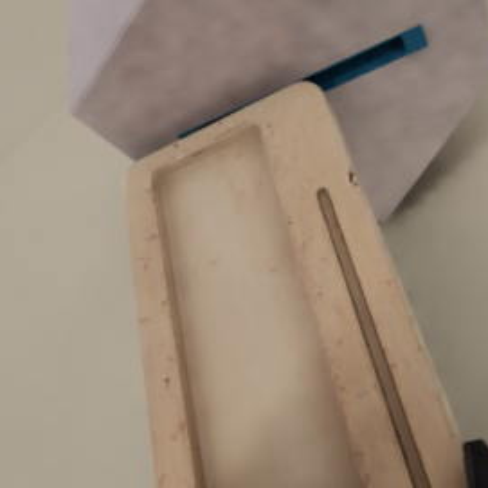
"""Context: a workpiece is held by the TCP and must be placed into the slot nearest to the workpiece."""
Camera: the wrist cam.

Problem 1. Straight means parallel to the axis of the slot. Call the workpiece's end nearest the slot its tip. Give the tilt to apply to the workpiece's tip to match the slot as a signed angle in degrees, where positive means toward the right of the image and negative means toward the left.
+2°

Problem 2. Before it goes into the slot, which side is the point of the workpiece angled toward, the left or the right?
It's angled toward the left.

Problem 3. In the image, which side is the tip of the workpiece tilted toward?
Left

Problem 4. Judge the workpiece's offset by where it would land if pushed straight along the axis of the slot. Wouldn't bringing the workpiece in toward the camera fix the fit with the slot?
Yes

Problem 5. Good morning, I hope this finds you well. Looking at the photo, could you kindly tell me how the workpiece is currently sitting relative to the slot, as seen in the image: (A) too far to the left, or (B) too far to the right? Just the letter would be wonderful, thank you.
A

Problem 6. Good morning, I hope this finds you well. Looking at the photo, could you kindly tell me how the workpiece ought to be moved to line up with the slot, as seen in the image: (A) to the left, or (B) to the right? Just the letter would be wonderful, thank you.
B

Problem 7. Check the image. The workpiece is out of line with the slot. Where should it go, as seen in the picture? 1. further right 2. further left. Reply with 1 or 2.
1
